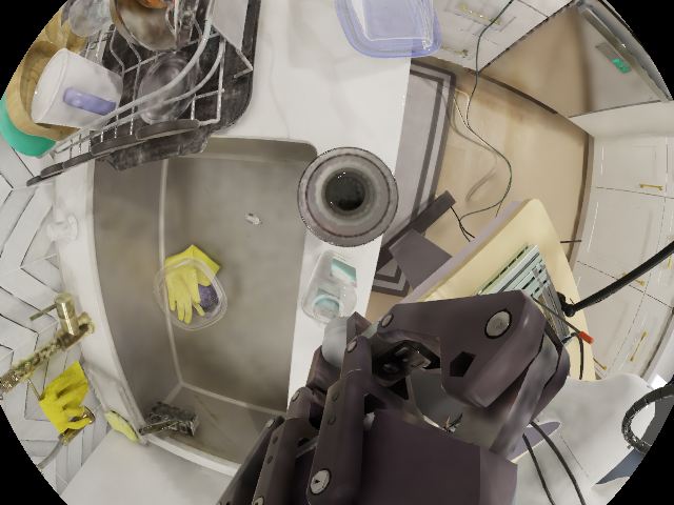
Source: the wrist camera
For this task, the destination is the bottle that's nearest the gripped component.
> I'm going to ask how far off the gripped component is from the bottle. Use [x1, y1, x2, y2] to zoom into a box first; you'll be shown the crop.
[270, 250, 400, 380]
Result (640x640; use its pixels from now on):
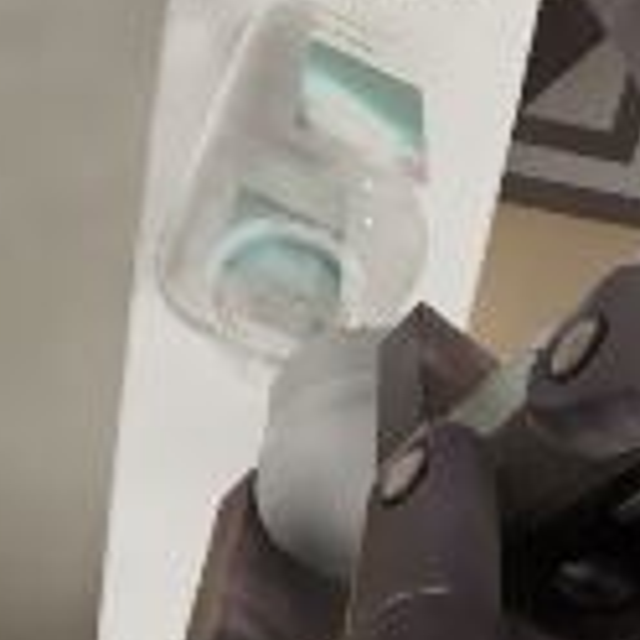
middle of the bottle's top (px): (275, 339)
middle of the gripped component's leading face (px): (364, 411)
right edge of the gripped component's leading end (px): (461, 419)
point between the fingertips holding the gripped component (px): (394, 452)
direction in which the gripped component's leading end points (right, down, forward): [0.02, -0.18, 0.98]
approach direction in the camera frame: [0.04, -0.25, 0.97]
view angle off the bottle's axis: 30 deg
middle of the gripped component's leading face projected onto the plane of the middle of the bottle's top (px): (368, 312)
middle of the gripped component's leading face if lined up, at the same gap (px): (259, 439)
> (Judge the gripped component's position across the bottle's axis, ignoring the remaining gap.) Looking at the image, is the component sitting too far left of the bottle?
No
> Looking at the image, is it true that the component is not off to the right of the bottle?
No
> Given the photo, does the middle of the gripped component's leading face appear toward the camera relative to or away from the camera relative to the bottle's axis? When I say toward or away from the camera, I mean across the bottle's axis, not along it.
toward
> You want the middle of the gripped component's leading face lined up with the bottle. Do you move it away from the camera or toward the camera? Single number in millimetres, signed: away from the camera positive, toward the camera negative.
5.6
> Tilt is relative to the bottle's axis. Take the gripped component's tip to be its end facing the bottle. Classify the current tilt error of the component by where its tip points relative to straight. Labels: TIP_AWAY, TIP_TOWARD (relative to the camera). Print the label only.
TIP_AWAY
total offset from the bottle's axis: 13.4 mm
